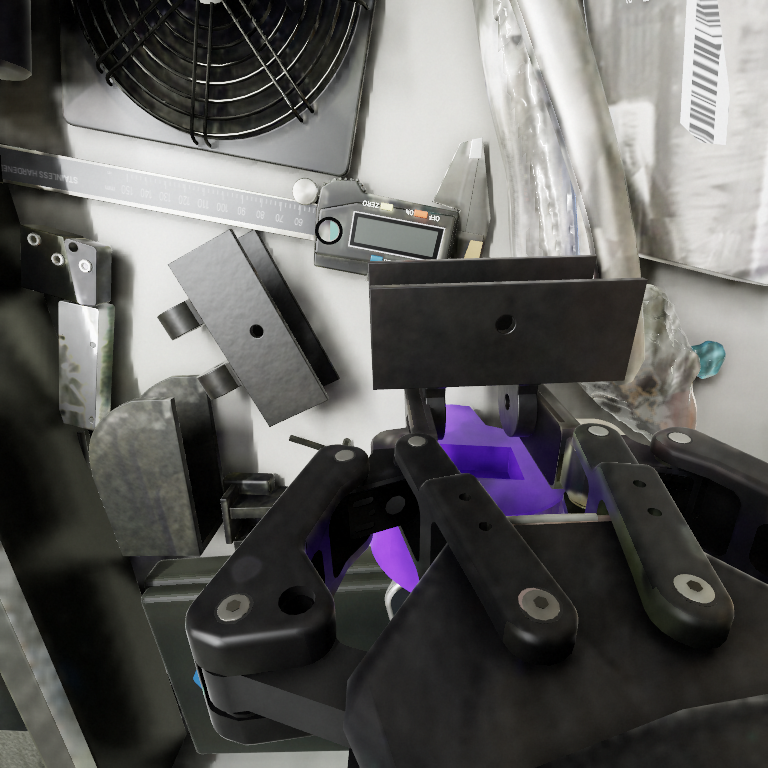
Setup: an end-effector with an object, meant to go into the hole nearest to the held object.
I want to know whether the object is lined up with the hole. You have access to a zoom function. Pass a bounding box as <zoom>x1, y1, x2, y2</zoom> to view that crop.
<zoom>300, 230, 650, 580</zoom>
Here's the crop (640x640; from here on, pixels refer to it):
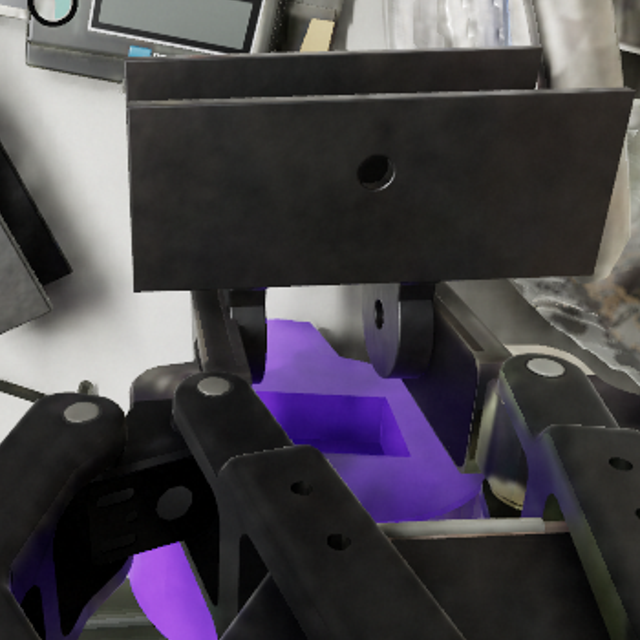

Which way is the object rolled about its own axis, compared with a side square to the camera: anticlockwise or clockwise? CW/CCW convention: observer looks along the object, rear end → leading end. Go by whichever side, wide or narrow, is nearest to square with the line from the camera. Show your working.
Across its leading end, its midline runs from x=221, y=374 to x=405, y=367
Square to the camera, that would run from x=222, y=362 to x=410, y=380
So it's rolled about 14° anticlockwise
Answer: Anticlockwise

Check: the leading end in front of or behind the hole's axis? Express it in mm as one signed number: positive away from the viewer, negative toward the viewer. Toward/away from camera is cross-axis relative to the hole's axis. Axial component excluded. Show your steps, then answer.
Leading end at x=314, y=371, hole at x=307, y=420
Gap along the axis ≈ 15.2 mm
Pushed straight in, it lands at x=307, y=440
Its miss has a component of 19.6 px toward the viewer
Scale that way ≈ 2.32 px/mm
Offset = 19.6 / 2.32 = 8.4 mm
Answer: -8.4

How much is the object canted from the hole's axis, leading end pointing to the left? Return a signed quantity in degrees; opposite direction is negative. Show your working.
Leading end at x=314, y=371
50 mm back along its center line: x=333, y=119
If it were straight, that would be at x=338, y=111
The difference has a component of 4.0 px to the left
At about 5.93 px/mm, that's 4.0 / 5.93 = 0.7 mm
Its rear end leans asin(0.7 / 50) = 1° that way, so its leading end points to the right
Answer: -1

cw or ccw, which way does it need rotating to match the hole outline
cw

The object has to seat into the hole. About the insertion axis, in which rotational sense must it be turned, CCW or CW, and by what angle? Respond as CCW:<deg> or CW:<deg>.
CW:6

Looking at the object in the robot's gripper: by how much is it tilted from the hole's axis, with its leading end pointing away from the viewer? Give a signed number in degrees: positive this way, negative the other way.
8

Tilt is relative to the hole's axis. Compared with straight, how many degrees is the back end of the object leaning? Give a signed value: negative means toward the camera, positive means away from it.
-8°

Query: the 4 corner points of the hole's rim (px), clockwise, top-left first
x=216, y=388, x=386, y=397, x=412, y=457, x=217, y=447

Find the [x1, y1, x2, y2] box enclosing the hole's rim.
[216, 388, 412, 457]

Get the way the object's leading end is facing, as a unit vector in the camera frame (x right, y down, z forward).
[0.02, 0.89, 0.45]
